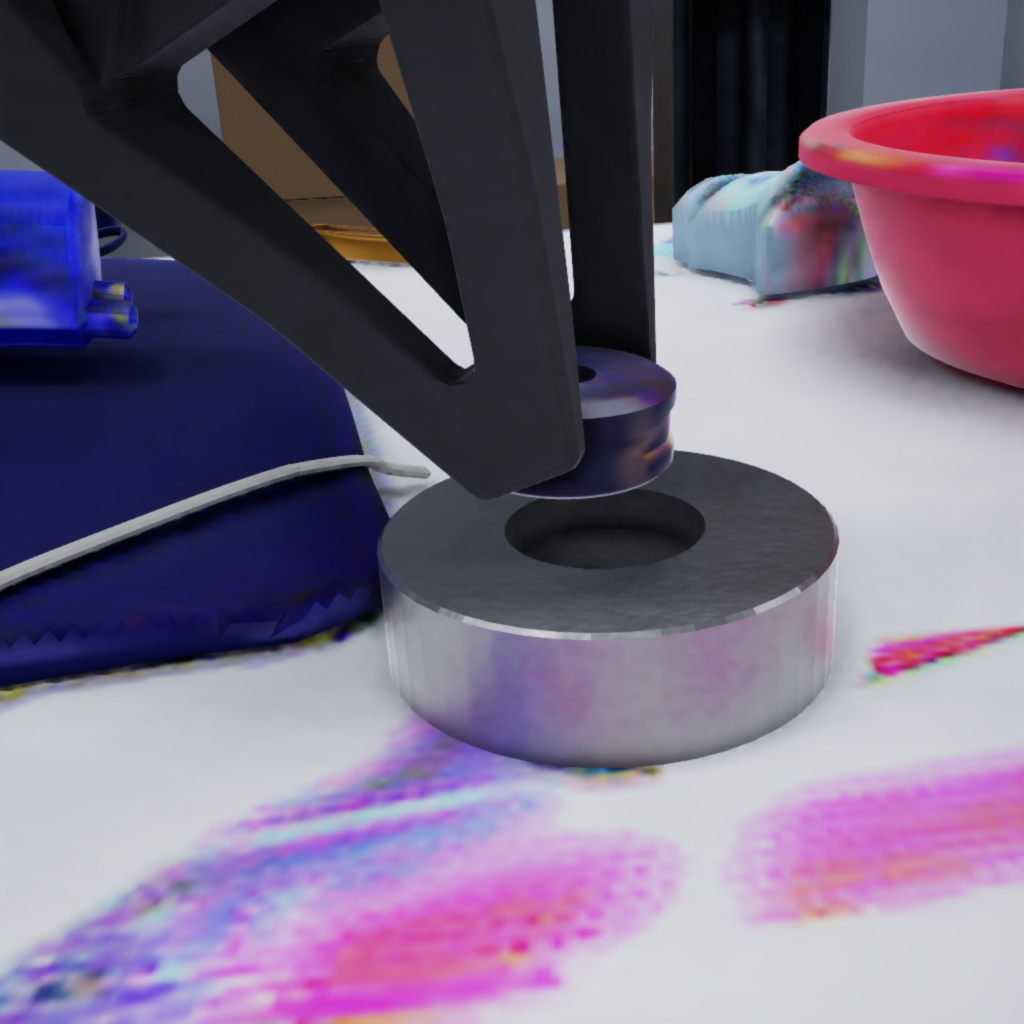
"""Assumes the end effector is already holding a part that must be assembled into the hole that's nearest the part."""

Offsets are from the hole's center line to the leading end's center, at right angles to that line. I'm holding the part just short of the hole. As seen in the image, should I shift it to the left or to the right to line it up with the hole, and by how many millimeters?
To the right, 5.0 mm

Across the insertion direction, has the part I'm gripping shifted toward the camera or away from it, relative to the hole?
It has shifted toward the camera.

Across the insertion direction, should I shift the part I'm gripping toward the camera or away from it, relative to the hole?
I should shift it away from the camera.

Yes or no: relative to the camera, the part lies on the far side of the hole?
No

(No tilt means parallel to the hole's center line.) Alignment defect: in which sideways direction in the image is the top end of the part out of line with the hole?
Right

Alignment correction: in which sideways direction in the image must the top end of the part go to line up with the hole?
Left
